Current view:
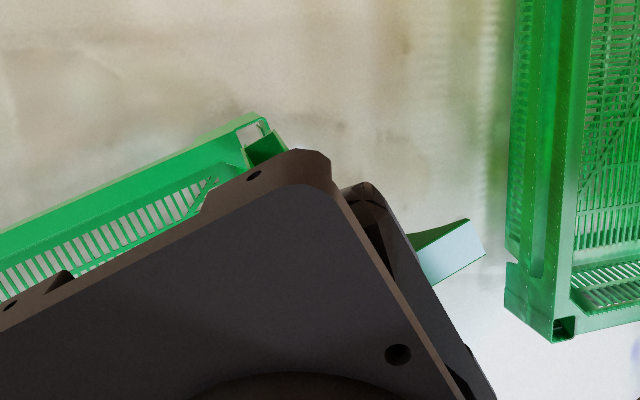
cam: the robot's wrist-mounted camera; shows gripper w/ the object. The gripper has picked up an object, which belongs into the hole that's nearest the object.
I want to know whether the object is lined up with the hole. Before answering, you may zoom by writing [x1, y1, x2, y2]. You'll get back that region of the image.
[210, 80, 310, 180]
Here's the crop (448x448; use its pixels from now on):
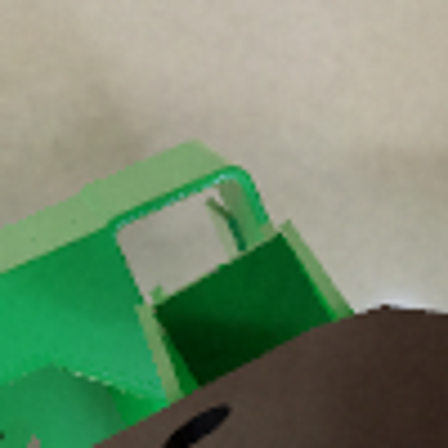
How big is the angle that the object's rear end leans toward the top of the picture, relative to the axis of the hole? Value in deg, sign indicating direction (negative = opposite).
-2
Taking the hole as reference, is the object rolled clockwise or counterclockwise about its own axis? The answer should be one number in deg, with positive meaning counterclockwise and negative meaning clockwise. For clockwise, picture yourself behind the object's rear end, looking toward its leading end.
7
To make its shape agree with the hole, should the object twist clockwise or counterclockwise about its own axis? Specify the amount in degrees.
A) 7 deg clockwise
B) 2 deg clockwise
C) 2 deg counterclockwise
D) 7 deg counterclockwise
A
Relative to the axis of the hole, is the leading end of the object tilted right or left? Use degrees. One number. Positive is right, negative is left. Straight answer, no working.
4
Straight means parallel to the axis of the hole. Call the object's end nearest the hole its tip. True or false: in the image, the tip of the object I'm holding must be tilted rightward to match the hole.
False
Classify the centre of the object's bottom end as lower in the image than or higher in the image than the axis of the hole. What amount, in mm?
3 mm lower
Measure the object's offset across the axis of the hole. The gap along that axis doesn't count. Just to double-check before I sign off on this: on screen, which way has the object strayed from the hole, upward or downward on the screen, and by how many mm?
Downward, 3 mm
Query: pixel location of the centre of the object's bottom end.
x=244, y=314
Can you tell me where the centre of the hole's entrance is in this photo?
x=202, y=265
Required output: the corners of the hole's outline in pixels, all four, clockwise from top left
x=112, y=230, x=238, y=174, x=290, y=298, x=167, y=354
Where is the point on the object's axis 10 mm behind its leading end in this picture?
x=255, y=335
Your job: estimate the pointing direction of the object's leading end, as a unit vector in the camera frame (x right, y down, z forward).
[-0.21, -0.31, 0.93]
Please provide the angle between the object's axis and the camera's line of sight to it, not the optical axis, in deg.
15
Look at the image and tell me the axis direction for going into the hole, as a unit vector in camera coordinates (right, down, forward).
[-0.28, -0.27, 0.92]
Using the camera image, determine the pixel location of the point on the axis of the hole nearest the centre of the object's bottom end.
x=229, y=290
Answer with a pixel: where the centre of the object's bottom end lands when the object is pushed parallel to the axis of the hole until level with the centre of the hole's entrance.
x=217, y=287
